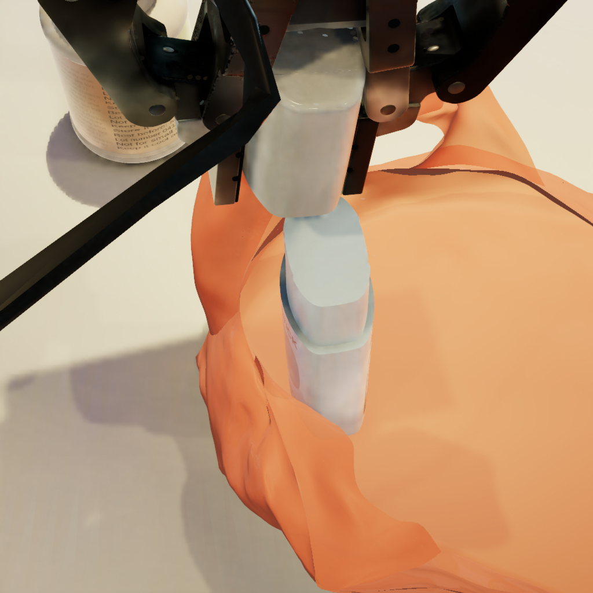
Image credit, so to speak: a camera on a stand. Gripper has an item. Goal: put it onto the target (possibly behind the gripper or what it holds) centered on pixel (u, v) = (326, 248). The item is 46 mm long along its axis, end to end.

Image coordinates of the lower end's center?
(290, 155)
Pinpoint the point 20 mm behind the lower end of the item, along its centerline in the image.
(297, 108)
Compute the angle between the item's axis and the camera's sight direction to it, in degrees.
40.6 deg
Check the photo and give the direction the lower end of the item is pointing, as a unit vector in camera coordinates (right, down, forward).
[-0.10, 0.55, 0.83]
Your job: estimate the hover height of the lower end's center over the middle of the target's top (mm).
32 mm
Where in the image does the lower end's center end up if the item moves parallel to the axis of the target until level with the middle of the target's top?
(294, 215)
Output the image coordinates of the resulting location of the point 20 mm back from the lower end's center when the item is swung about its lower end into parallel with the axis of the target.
(288, 112)
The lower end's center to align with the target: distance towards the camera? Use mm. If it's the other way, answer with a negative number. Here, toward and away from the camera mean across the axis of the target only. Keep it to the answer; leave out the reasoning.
12
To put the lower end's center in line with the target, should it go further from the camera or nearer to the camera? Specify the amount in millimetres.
nearer, 12 mm
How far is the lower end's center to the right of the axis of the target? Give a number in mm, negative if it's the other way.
-9
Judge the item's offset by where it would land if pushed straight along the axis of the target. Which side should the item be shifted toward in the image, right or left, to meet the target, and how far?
Right, 9 mm
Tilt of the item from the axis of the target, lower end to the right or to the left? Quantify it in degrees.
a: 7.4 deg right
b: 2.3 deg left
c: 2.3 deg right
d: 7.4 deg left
d
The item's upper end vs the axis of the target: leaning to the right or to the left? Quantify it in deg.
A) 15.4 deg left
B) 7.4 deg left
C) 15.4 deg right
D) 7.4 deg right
D
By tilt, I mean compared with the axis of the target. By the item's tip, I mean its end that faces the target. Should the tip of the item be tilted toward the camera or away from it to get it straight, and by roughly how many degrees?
Away from the camera, 4.9°
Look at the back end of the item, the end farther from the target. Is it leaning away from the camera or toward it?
Away
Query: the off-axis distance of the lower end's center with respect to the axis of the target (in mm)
16 mm
